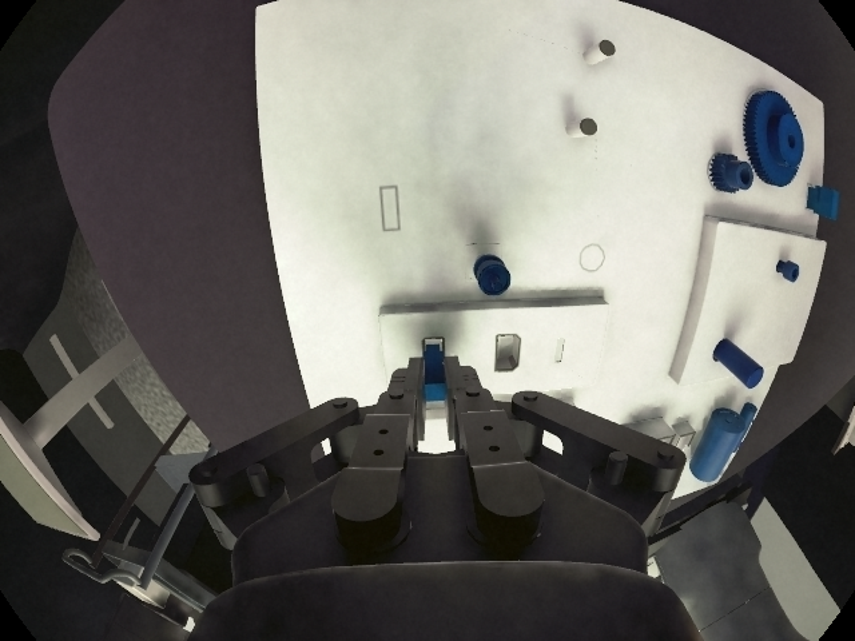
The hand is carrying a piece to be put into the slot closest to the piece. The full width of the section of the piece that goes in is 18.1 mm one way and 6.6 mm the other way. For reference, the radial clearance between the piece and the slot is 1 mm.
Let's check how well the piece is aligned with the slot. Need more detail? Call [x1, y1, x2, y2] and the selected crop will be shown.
[370, 280, 510, 420]
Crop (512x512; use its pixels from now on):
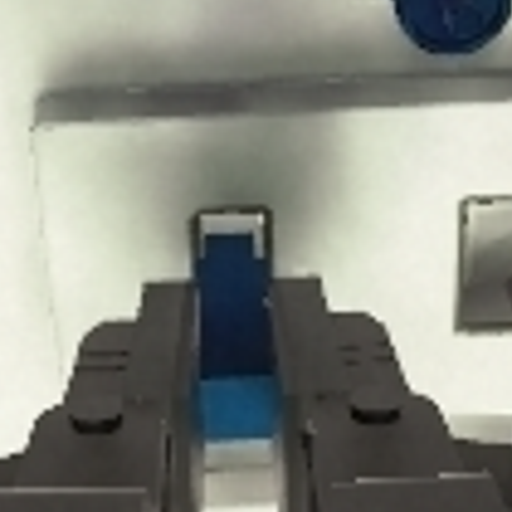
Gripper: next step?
It's lined up and straight, so guide it straight in.
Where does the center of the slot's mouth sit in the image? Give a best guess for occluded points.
[234, 279]
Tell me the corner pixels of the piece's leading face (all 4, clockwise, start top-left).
[204, 233], [254, 229], [263, 340], [216, 344]
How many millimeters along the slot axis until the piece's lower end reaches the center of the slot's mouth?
2.4 mm
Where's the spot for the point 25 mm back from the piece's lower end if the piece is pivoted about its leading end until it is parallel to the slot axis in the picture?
[240, 399]
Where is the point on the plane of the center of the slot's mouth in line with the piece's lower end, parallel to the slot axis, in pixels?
[234, 279]
